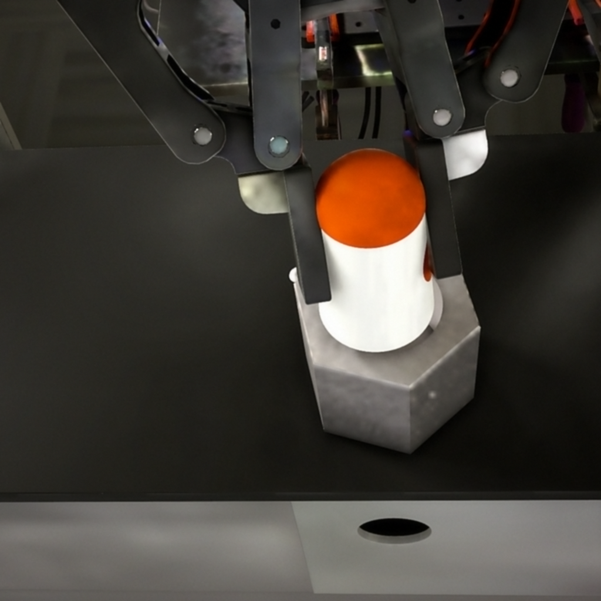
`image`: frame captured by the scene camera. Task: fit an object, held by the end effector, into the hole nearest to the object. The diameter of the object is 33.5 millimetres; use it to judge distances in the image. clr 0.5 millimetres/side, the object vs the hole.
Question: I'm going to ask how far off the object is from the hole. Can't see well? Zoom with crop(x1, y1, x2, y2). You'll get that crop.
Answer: crop(200, 120, 520, 440)
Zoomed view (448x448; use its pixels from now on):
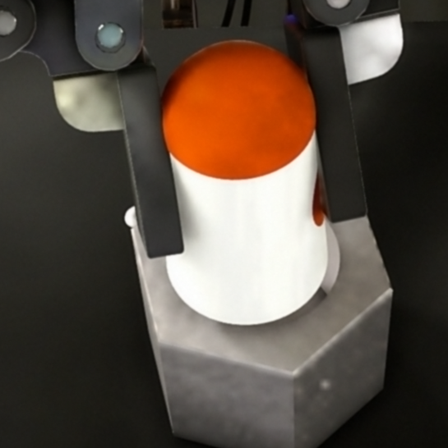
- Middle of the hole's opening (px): (259, 257)
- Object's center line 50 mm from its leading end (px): (236, 100)
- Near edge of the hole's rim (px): (262, 327)
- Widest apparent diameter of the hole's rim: 161 px
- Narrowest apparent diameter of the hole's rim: 135 px
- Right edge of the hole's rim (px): (339, 253)
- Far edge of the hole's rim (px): (255, 191)
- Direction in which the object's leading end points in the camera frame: [0.10, 0.59, 0.80]
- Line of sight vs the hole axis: 32°
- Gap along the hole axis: 8.3 mm
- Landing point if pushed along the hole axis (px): (248, 280)

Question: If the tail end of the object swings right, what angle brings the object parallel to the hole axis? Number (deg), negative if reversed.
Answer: 0

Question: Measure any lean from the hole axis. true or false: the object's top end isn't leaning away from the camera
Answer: false

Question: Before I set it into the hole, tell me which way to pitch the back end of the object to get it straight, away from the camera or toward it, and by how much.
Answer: Toward the camera by 4°

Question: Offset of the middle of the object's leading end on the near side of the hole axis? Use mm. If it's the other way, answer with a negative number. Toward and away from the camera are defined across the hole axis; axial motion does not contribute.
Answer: 5.7

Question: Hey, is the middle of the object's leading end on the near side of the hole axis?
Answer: Yes

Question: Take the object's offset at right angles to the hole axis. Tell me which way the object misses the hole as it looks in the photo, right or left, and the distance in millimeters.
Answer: Left, 2.6 millimeters
